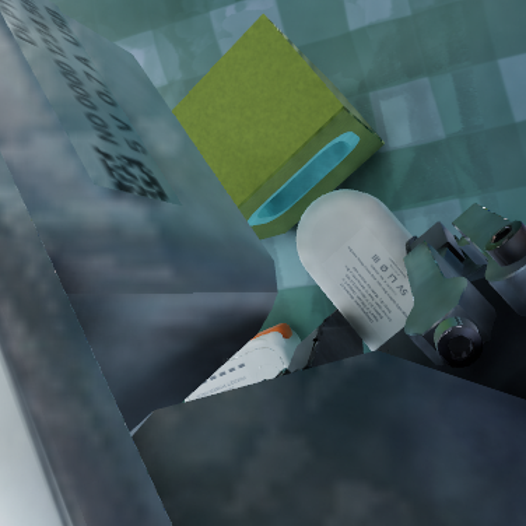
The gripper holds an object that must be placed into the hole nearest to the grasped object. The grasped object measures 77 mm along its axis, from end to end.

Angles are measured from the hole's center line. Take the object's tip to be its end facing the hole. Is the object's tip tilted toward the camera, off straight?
No.
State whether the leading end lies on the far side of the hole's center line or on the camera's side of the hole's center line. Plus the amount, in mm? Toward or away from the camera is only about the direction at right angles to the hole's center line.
Hard to tell from this view: probably between 5.0 mm to the camera's side and 6.0 mm to the far side. I'd look again from closer, or from another side.
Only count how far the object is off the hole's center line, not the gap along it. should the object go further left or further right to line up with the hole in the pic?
further right
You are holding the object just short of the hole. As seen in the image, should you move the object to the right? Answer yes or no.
Yes
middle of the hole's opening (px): (305, 181)
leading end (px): (317, 202)
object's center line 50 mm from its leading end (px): (404, 305)
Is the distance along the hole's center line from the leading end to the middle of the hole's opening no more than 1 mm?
no
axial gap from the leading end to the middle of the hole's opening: 9.3 mm
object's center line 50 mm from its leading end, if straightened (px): (403, 304)
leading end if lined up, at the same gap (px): (320, 199)
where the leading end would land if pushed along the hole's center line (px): (302, 184)
